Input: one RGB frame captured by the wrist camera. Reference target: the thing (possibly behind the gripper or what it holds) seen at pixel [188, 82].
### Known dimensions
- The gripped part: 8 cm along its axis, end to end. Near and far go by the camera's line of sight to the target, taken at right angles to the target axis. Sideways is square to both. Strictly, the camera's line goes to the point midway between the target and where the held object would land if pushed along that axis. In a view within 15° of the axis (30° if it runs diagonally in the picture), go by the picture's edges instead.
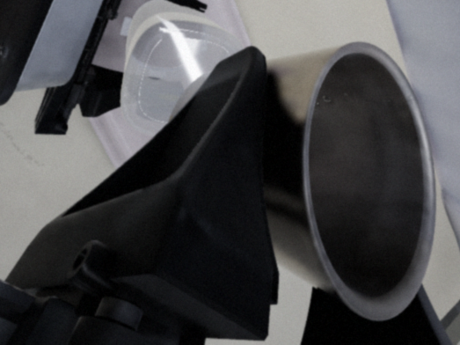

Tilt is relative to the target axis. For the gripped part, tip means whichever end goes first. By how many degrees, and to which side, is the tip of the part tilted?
26° to the left

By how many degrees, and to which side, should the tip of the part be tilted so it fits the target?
26° to the right

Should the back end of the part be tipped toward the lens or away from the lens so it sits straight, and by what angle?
Away from the lens, 9°

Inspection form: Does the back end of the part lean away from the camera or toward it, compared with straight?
The back end leans 9° toward the camera.

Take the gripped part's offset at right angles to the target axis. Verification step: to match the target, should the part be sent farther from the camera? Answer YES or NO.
NO

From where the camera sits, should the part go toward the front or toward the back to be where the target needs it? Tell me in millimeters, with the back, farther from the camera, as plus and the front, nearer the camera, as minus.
-29 mm

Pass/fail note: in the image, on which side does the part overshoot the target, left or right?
Right

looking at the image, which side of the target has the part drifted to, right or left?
right

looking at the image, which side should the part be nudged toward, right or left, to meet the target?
left
